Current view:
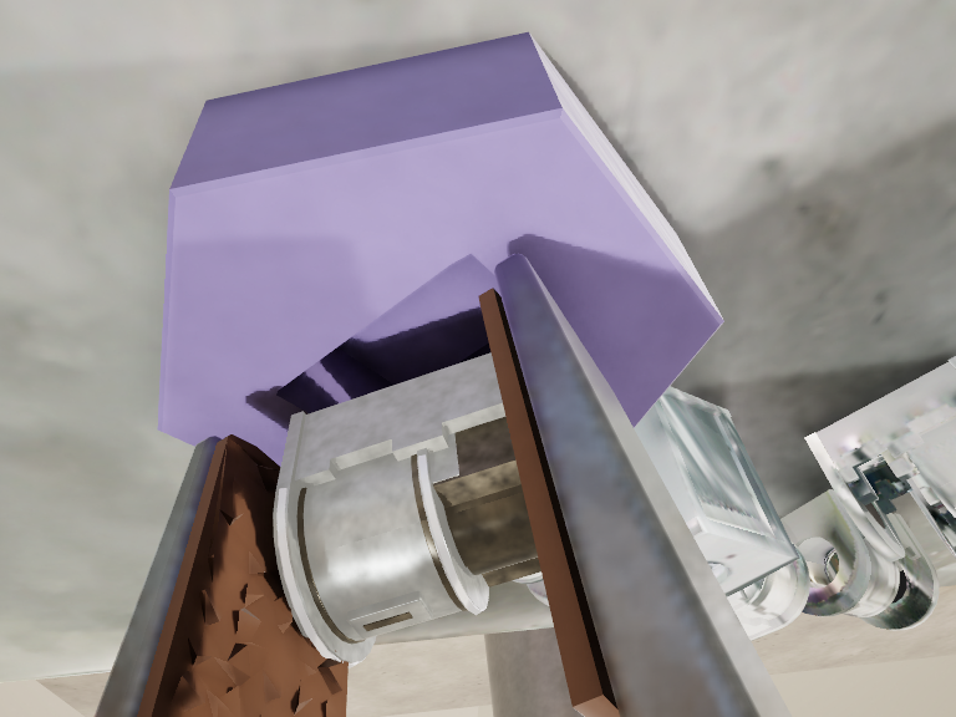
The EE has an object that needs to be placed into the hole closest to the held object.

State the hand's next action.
Swing the object's tail end 11° farther from the camera, pivoting on its leading end. Twist it 22° counterclockwise, as seen from its tail end. Move the object 8 mm closer to the camera. Then push it straight in.
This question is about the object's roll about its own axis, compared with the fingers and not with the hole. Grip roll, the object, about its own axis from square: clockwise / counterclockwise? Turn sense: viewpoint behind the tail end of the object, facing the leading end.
Clockwise
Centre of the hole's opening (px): [435, 379]
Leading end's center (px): [443, 443]
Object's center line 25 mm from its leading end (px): [456, 581]
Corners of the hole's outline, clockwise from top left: [273, 393], [467, 250], [592, 365], [413, 470]
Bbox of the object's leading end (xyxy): [291, 334, 578, 532]
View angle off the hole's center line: 48°
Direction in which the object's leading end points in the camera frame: [-0.10, -0.57, 0.81]
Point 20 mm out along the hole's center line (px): [445, 493]
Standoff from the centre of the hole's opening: 6 mm
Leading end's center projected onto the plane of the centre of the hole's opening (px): [441, 414]
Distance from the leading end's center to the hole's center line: 8 mm
